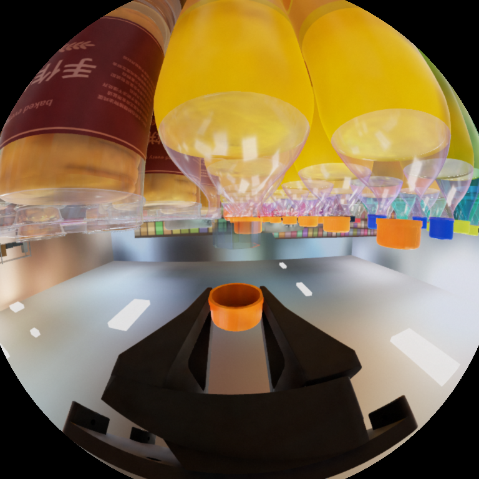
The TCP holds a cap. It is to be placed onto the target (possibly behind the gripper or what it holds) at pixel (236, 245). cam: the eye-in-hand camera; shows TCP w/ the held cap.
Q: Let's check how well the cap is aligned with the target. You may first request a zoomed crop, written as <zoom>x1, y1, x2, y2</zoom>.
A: <zoom>180, 230, 310, 360</zoom>
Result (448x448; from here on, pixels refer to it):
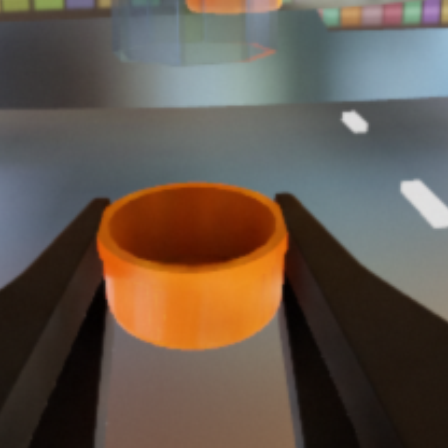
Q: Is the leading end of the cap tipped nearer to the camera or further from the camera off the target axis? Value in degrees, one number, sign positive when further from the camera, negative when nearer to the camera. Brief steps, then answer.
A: Leading end at (192, 222)
10 mm back along its center line: (193, 272)
If it were straight, that would be at (193, 274)
The difference has a component of 1.9 px further from the camera
At about 2.79 px/mm, that's 1.9 / 2.79 = 0.7 mm
Its back end leans asin(0.7 / 10) = 4° that way, so its leading end points nearer to the camera
Answer: -4
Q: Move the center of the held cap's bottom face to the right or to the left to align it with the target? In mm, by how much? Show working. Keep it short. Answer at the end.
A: Leading end at (192, 222), target at (193, 51)
Gap along the axis ≈ 28.0 mm
Pushed straight on, it lands at (187, 54)
Its miss has a component of 6.0 px to the left
Scale that way ≈ 6.43 px/mm
Offset = 6.0 / 6.43 = 0.9 mm
Answer: 0.9 mm right
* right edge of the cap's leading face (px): (287, 218)
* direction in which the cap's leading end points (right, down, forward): [-0.02, -0.98, -0.19]
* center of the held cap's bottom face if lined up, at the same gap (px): (197, 216)
